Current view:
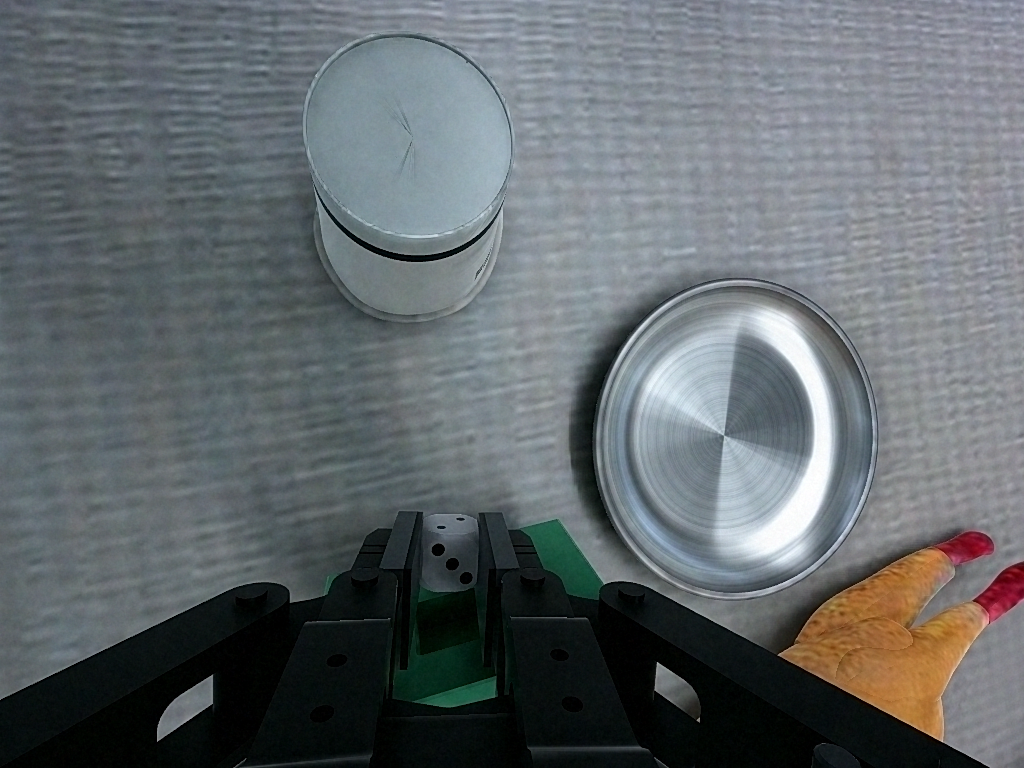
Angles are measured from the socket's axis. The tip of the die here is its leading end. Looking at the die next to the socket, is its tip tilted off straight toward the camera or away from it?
Its tip is tilted off toward the camera.
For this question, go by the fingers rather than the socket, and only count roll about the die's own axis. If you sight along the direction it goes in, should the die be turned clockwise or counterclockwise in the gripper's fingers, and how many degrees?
Clockwise, 7 degrees
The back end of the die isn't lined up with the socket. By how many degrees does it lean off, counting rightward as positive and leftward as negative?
+14°
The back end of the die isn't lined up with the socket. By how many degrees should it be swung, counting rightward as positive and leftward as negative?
-14°
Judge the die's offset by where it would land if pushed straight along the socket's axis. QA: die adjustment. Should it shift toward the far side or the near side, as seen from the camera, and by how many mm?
Near side, 4.0 mm
